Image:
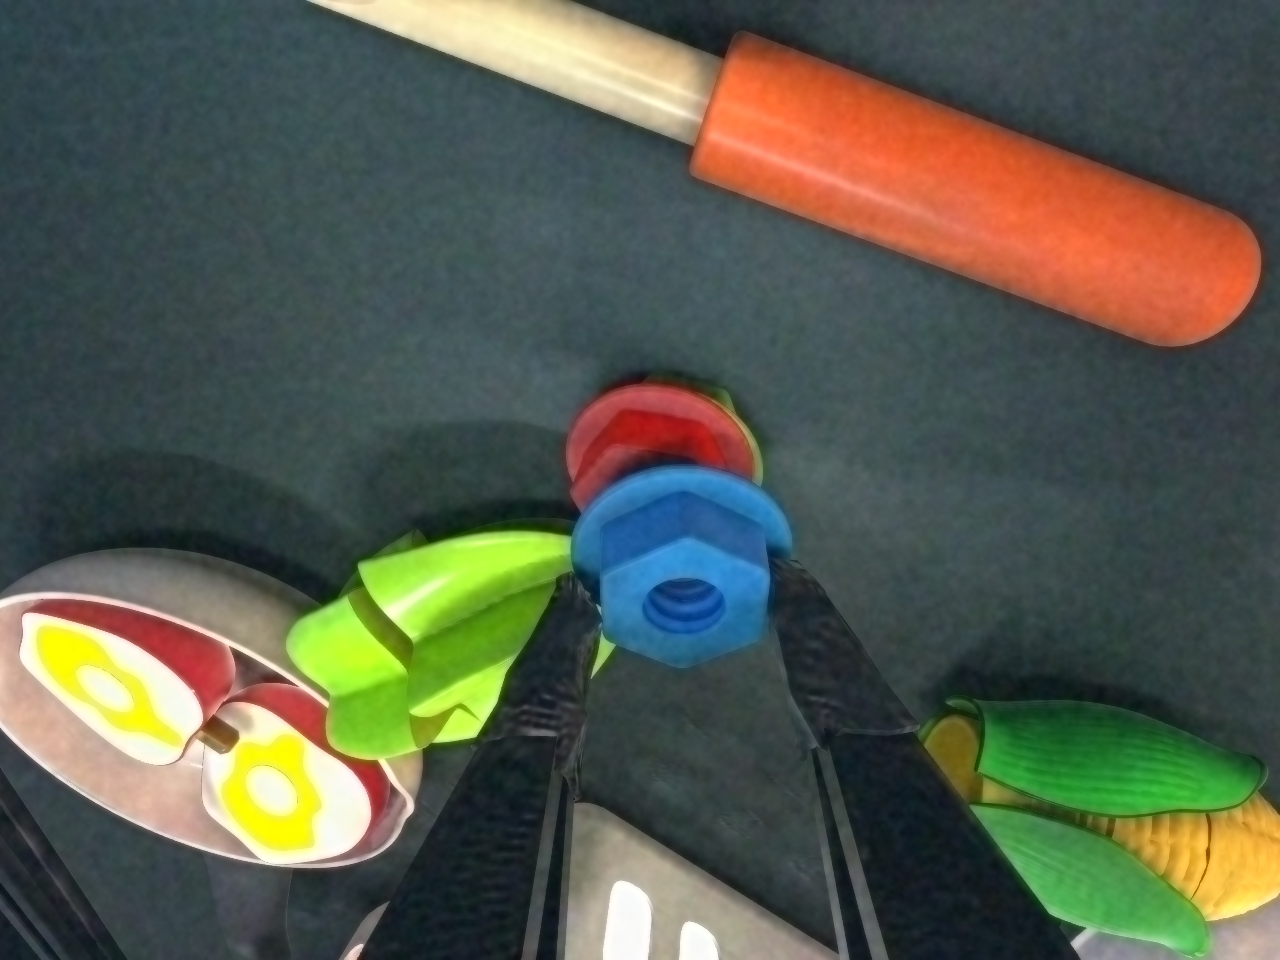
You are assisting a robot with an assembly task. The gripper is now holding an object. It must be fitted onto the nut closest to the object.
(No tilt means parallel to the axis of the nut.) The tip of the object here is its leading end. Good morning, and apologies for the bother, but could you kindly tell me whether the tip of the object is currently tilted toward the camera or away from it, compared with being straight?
Away

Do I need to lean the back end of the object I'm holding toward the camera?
No.

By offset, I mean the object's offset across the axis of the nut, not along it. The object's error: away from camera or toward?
Toward the camera.

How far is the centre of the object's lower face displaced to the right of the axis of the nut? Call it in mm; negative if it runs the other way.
+7

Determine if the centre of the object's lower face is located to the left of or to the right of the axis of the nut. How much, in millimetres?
right, 7 mm

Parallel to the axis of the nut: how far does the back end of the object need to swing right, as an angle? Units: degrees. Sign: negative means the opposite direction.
-11
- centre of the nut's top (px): (646, 507)
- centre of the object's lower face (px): (680, 548)
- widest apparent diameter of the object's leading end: 220 px
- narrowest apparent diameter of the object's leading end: 162 px
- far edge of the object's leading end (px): (660, 622)
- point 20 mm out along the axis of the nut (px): (622, 591)
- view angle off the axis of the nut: 42°
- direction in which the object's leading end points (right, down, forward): [-0.01, -0.62, 0.79]
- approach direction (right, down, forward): [0.19, -0.62, 0.76]
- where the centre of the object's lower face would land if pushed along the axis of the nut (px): (691, 503)
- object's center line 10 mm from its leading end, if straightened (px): (670, 593)
